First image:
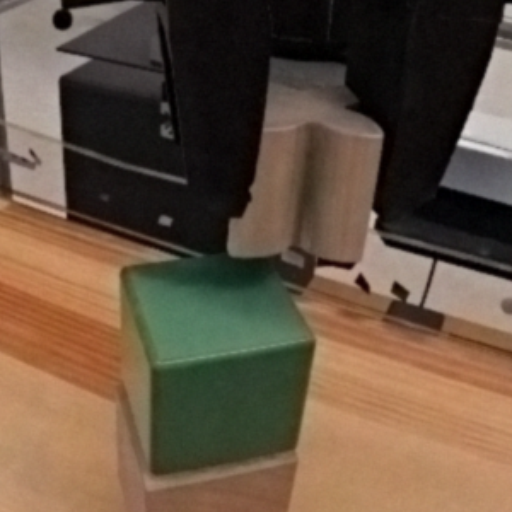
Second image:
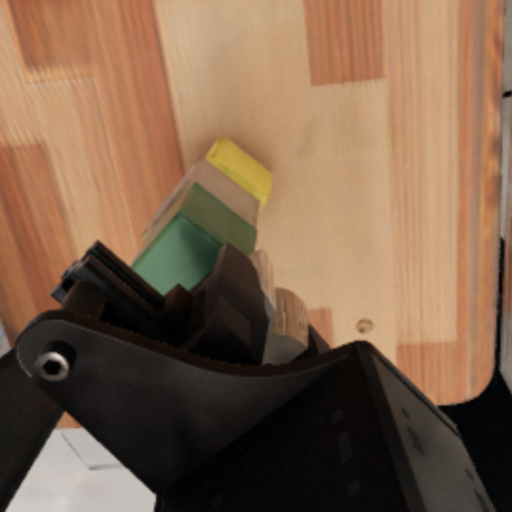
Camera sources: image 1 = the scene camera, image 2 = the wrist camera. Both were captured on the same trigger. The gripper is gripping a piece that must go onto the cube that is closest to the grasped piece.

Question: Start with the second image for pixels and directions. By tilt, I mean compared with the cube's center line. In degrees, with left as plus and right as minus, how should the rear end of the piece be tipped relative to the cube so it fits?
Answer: +3°
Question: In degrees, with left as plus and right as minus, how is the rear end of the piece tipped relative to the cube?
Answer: -3°
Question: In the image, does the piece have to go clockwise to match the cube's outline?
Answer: No.
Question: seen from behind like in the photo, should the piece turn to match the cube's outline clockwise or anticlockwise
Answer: anticlockwise
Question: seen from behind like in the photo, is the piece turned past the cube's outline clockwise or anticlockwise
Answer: clockwise
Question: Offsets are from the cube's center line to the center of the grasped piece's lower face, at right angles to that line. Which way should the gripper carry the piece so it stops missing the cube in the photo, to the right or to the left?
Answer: It should carry it to the left.
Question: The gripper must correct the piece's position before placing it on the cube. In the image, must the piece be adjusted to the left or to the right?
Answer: To the left
